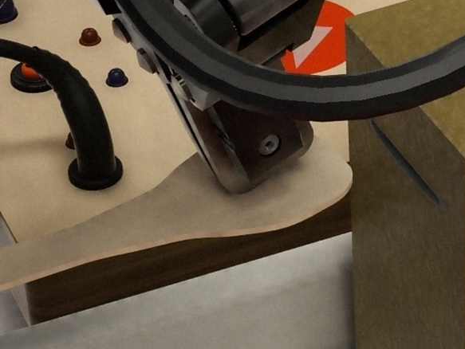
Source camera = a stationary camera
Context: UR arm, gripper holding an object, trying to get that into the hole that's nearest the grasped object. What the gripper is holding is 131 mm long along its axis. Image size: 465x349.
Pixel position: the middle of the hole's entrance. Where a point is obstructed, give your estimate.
[404, 164]

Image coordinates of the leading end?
[338, 156]

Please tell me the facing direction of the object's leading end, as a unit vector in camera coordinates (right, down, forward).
[0.86, -0.27, 0.42]

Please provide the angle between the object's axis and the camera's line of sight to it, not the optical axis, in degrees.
67

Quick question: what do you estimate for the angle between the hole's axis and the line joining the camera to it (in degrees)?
69

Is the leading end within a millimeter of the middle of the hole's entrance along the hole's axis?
no

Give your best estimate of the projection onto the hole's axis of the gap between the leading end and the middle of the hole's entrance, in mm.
16.3

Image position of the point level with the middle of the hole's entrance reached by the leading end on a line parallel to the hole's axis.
[408, 135]

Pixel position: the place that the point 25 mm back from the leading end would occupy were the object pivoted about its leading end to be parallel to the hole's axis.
[228, 190]

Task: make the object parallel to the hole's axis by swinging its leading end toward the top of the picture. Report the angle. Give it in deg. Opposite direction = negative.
-1

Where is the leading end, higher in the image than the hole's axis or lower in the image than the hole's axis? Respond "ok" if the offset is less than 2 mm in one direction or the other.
higher

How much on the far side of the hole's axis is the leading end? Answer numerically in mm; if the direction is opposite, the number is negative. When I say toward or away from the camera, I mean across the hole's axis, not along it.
-7.3

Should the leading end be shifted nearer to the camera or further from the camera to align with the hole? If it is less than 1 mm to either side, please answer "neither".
further
